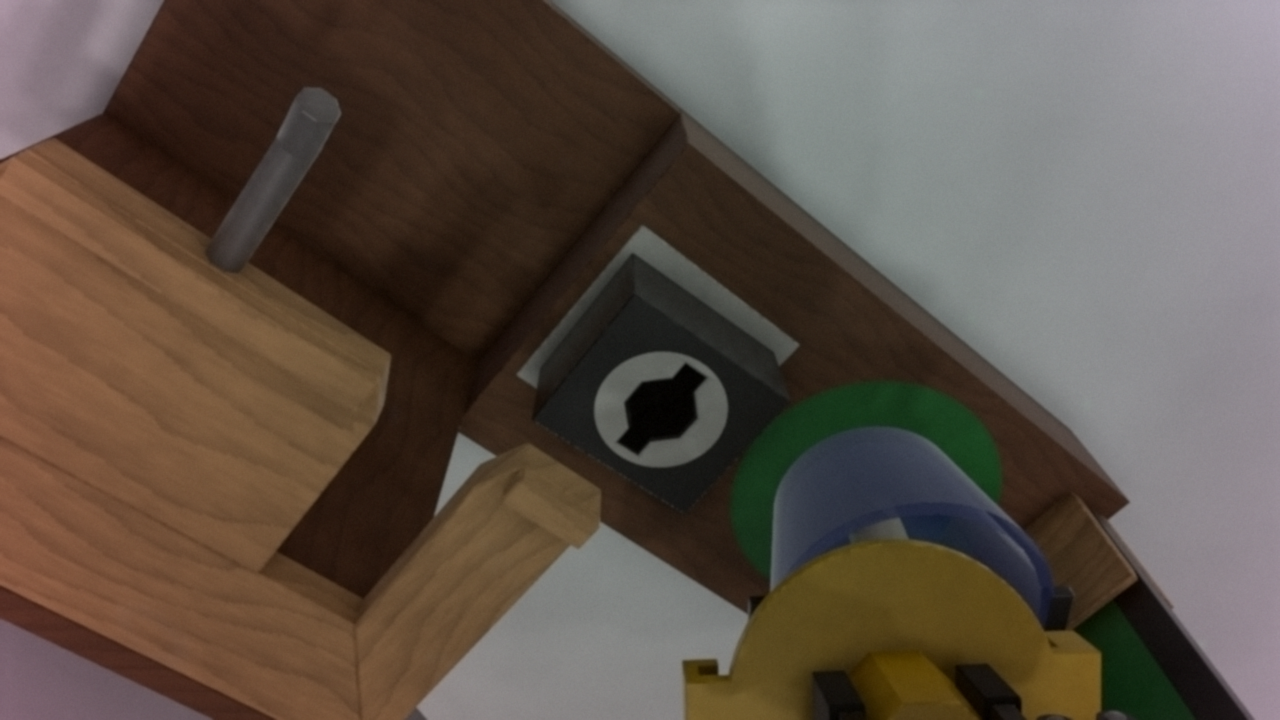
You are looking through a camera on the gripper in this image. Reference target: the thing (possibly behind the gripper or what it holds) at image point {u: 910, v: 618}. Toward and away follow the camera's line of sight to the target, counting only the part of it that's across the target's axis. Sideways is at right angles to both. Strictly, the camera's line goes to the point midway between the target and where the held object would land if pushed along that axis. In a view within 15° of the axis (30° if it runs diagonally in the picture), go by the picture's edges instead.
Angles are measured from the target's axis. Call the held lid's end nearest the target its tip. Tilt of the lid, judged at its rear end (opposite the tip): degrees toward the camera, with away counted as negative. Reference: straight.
21°
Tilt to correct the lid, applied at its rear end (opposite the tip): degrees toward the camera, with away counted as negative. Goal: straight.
-21°
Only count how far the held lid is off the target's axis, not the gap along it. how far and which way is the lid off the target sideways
11.6 mm left
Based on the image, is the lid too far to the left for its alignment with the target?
Yes
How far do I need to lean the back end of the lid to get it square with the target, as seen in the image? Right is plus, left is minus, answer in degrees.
-8°
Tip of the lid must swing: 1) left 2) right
2
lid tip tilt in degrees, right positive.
-8
